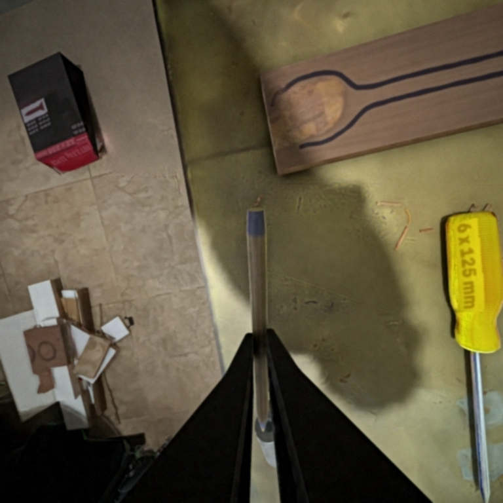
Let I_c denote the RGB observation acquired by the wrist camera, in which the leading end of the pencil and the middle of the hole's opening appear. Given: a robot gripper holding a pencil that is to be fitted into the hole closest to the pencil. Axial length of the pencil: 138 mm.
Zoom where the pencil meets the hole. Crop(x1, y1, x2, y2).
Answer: crop(200, 370, 300, 470)
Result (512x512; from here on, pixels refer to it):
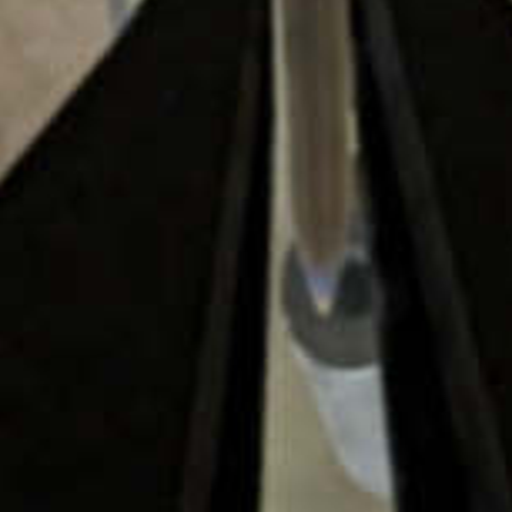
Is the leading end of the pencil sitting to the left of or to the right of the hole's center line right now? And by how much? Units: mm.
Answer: left, 4.1 mm
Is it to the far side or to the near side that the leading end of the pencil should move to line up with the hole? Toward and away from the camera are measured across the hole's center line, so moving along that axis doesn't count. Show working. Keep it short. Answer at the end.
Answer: Leading end at (323, 306), hole at (350, 281)
Gap along the axis ≈ 4.2 mm
Pushed straight in, it lands at (330, 322)
Its miss has a component of 26.3 px to the near side
Scale that way ≈ 9.27 px/mm
Offset = 26.3 / 9.27 = 2.8 mm
So: far side
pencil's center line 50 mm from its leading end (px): (313, 29)
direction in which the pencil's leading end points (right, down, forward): [0.04, 0.91, 0.41]
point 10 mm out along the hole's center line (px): (336, 241)
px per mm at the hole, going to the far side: 9.1
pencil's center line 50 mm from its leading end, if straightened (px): (234, 63)
